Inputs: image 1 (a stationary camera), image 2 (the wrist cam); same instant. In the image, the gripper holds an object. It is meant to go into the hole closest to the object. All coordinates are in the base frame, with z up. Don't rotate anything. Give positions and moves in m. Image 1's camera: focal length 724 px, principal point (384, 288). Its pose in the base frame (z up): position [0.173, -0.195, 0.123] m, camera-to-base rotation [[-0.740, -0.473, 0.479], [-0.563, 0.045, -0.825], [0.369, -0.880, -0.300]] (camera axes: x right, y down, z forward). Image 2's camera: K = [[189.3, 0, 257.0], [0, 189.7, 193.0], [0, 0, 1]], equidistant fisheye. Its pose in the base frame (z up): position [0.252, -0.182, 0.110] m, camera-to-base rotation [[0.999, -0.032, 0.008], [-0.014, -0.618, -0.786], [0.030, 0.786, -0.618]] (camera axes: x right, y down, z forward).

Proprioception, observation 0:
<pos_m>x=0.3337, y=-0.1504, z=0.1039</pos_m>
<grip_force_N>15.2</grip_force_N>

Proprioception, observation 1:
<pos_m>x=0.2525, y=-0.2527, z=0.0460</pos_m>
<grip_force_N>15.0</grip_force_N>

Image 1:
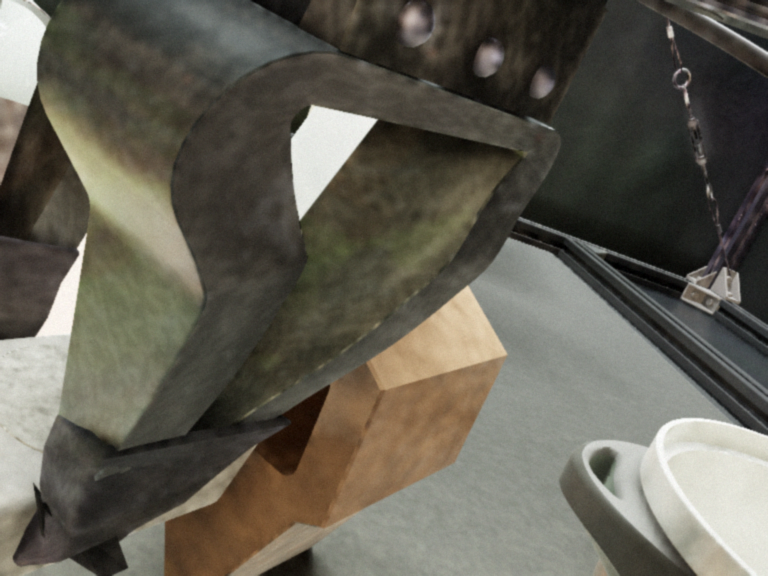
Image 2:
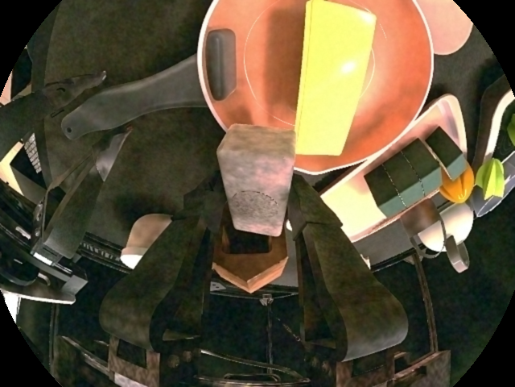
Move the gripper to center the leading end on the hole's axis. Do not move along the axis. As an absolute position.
x=0.2440, y=-0.2527, z=0.0574
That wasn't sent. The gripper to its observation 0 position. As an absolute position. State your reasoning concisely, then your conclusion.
Now at x=0.2525, y=-0.2527, z=0.0460
Move by x=0.0812, y=0.1023, z=0.0579
x: 0.2525 + 0.0812 = 0.3337
y: -0.2527 + 0.1023 = -0.1504
z: 0.0460 + 0.0579 = 0.1039
Answer: x=0.3337, y=-0.1504, z=0.1039
